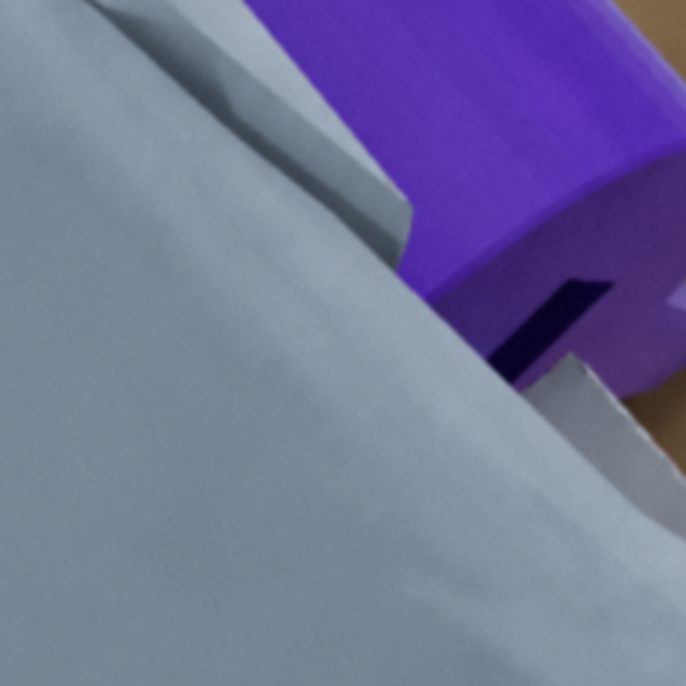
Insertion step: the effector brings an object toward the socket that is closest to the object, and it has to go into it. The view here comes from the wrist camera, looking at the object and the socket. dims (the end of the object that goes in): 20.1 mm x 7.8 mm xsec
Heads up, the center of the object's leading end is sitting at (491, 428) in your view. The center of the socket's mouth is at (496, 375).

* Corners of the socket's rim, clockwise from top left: (371, 471), (568, 279), (616, 282), (433, 460)
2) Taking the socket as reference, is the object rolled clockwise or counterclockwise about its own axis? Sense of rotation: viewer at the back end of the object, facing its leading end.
Clockwise
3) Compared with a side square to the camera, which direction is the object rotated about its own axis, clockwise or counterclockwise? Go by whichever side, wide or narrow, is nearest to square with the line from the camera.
Counterclockwise
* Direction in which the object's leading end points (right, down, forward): [-0.65, -0.74, 0.18]
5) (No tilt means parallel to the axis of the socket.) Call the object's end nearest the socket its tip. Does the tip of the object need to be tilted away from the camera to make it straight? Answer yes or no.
no
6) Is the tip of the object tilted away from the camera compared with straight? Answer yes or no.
yes
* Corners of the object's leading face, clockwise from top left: (393, 498), (564, 346), (583, 361), (421, 506)
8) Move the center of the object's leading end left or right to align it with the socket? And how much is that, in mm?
3.5 mm right
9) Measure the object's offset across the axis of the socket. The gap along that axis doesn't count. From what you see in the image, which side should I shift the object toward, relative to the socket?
The right
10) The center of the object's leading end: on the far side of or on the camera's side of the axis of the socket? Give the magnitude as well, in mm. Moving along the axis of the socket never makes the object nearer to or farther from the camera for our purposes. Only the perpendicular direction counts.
2.7 mm to the camera's side
